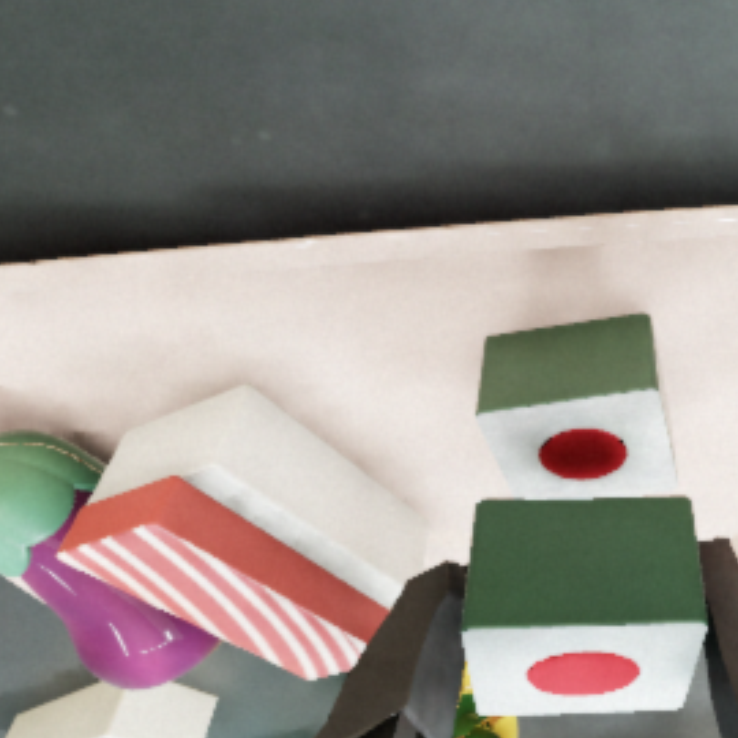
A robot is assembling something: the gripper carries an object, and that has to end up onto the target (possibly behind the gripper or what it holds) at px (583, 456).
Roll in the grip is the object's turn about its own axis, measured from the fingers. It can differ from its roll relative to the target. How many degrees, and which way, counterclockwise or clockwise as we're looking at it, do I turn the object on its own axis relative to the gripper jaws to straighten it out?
7 degrees counterclockwise
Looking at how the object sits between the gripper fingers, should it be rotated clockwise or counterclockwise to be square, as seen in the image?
Counterclockwise
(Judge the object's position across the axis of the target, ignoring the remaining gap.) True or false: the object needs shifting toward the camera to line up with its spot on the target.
False
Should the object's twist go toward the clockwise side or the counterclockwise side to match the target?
counterclockwise
